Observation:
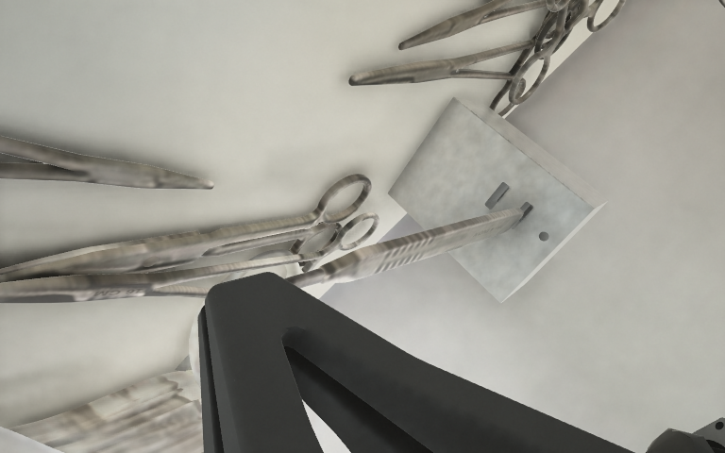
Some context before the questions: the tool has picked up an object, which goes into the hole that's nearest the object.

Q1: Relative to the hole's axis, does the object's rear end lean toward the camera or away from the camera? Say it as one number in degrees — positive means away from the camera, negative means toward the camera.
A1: +5
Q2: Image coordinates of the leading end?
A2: (516, 218)
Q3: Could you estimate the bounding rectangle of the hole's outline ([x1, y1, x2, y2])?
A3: [506, 200, 534, 230]
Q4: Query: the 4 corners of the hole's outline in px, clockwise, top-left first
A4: (526, 200), (534, 207), (513, 230), (506, 223)
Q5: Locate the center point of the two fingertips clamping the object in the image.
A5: (235, 290)
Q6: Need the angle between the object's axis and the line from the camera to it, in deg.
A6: 23°
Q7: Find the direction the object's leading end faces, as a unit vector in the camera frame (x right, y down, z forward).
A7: [0.66, -0.13, 0.74]
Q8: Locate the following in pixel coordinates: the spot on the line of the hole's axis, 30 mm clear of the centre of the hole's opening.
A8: (495, 224)
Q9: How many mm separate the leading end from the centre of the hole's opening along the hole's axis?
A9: 7 mm
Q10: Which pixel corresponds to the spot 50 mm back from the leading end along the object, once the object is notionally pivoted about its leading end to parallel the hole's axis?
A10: (468, 236)
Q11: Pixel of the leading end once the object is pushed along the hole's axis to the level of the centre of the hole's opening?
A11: (521, 216)
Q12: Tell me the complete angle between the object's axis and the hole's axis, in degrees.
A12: 6°
